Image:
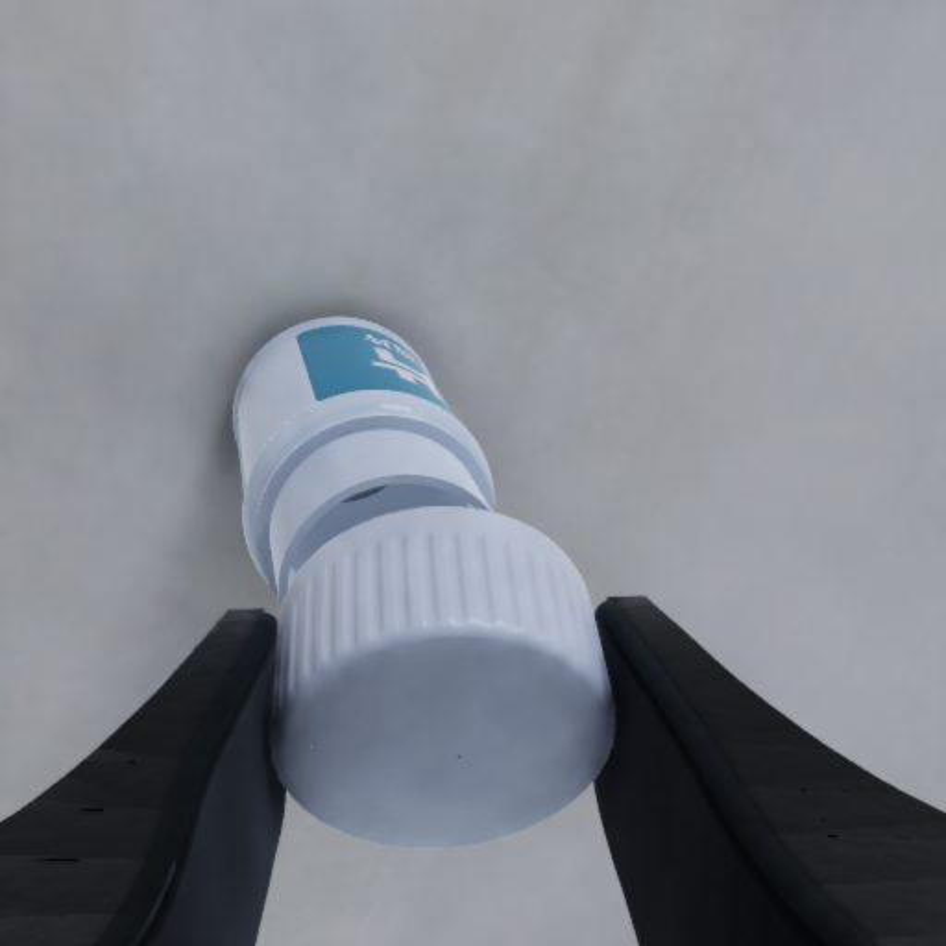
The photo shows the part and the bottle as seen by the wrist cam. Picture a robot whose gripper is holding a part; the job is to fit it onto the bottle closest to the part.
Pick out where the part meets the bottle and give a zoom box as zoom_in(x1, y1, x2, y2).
zoom_in(100, 290, 640, 830)
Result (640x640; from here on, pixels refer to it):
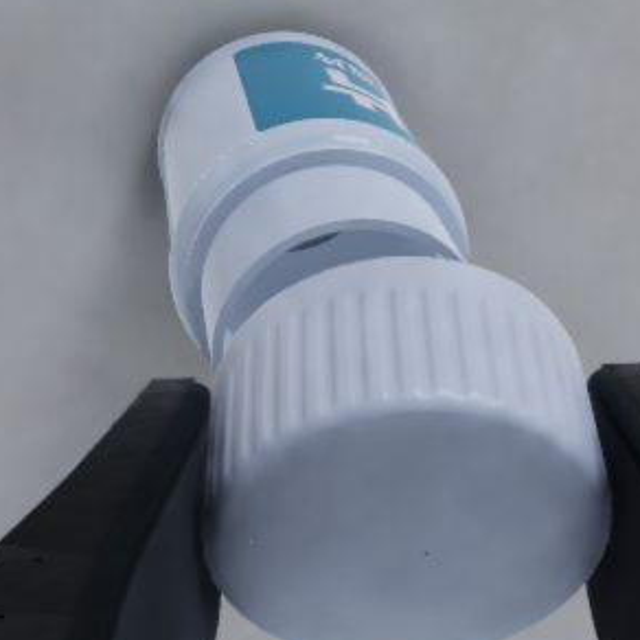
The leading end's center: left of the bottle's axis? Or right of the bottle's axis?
Right
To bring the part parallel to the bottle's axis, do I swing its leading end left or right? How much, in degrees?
Left, 12°
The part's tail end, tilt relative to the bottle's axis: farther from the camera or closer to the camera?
Farther
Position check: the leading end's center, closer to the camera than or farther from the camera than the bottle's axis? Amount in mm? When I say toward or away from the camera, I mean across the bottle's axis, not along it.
Closer, 3 mm
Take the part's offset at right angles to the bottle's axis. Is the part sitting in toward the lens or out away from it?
in
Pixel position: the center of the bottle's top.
(353, 348)
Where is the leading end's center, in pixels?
(398, 397)
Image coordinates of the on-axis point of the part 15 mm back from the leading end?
(408, 519)
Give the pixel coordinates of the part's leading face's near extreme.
(339, 262)
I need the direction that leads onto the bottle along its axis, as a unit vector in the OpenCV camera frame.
[-0.23, -0.38, 0.90]
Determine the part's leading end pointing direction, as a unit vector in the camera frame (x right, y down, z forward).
[-0.09, -0.60, 0.80]
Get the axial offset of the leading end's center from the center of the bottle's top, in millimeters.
17 mm
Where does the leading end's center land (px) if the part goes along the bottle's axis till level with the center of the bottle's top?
(366, 319)
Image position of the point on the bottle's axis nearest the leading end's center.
(383, 429)
